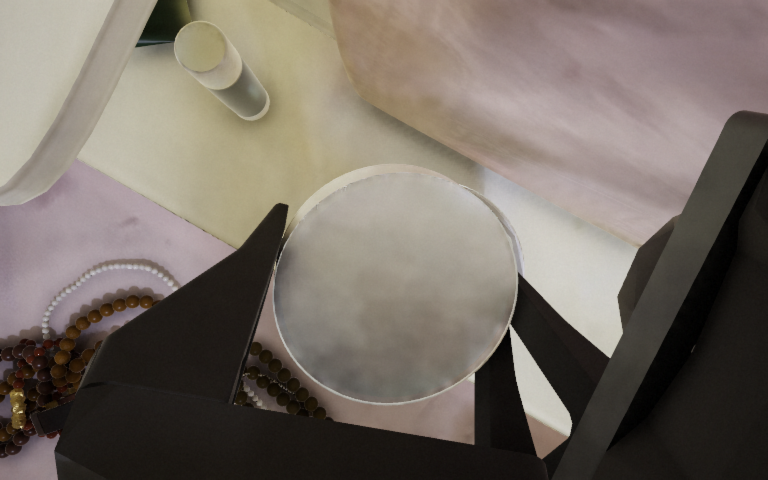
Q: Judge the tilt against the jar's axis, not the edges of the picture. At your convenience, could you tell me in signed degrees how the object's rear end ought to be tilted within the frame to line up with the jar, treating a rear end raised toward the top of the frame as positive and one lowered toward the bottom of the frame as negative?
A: +13.7°

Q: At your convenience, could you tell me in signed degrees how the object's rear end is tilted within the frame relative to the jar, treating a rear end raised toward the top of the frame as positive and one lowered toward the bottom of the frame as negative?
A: -13.7°

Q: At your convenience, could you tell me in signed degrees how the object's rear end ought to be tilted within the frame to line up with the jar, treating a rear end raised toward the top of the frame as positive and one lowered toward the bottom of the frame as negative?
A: +13.7°

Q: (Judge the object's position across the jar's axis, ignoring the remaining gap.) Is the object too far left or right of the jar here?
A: left

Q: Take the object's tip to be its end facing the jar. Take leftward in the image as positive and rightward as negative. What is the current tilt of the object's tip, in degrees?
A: 6.2°

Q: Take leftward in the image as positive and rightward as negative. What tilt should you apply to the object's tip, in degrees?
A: -6.2°

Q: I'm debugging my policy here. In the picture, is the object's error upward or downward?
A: Upward

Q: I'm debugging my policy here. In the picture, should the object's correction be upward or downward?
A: Downward

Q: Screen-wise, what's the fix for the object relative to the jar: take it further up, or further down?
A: Take it further down on the screen.
